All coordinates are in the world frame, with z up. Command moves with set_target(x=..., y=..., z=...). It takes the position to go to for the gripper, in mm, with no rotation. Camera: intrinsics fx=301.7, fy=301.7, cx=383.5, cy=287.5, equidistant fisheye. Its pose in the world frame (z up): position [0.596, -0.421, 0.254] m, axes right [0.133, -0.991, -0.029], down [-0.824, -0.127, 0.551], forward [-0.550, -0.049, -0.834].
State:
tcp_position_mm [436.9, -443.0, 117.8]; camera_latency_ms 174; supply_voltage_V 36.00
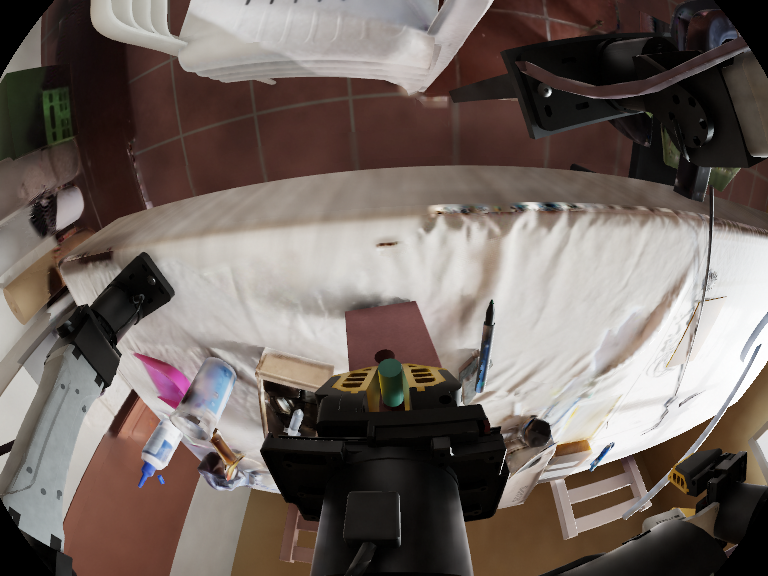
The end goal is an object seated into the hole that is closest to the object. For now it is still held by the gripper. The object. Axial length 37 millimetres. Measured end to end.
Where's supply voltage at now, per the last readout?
36.00 V
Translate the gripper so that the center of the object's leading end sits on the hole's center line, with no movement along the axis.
set_target(x=437.0, y=-443.4, z=117.4)
